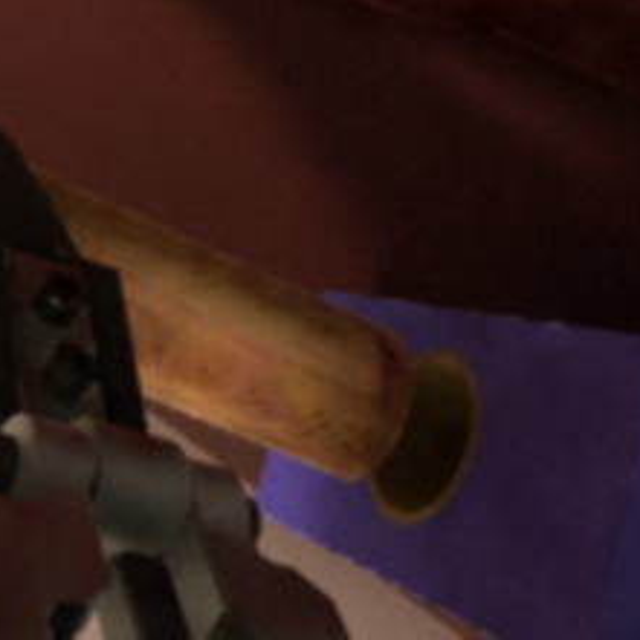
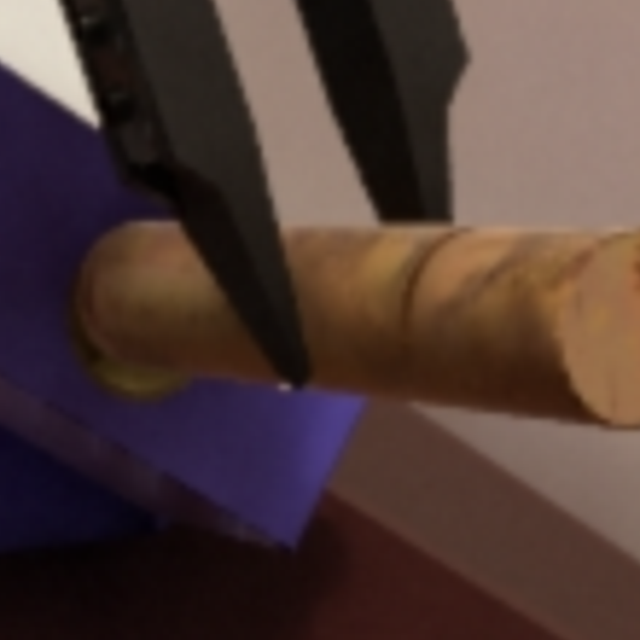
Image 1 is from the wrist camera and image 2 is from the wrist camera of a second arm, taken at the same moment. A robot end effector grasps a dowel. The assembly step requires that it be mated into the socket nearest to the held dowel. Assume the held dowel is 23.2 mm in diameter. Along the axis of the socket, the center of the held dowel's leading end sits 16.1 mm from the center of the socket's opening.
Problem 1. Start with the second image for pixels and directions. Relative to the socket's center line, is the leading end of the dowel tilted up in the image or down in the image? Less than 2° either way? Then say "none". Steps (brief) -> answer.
Leading end at (140, 295)
50 mm back along its center line: (283, 305)
If it were straight, that would be at (284, 310)
The difference has a component of 4.4 px up in the image
At about 6.99 px/mm, that's 4.4 / 6.99 = 0.6 mm
Its back end leans asin(0.6 / 50) = 1° that way, so its leading end points down in the image
Answer: none
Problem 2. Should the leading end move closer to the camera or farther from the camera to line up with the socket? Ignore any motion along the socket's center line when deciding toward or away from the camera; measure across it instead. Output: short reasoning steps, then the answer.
The second image: leading end at (140, 295), socket at (142, 316)
The first image: leading end at (368, 403), socket at (421, 434)
Let g be the gap along the axis, d the offset away from the second image's camera, and s the offset downward in the second image
s ≈ -3.4 mm
In the second image it looks -0.7 mm out along the axis: 0.43 g + 0.9 d + 0.01 s = -0.7
In the first image it looks 8.5 mm out along the axis: 0.84 g + 0.49 d + 0.25 s = 8.5
Solving: g = 16.0 mm, d = -8.4 mm
Answer: farther
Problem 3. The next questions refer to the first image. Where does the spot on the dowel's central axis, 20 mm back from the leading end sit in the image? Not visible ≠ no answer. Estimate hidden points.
(257, 355)
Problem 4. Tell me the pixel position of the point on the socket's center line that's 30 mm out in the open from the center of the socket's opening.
(264, 363)
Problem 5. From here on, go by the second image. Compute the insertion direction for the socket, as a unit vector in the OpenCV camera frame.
[-0.48, -0.27, 0.84]
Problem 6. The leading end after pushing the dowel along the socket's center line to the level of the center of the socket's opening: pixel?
(99, 291)
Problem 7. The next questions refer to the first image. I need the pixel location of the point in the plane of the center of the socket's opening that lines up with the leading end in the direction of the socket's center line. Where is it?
(454, 442)
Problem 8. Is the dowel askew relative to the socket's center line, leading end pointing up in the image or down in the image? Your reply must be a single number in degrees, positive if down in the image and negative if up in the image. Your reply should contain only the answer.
-1
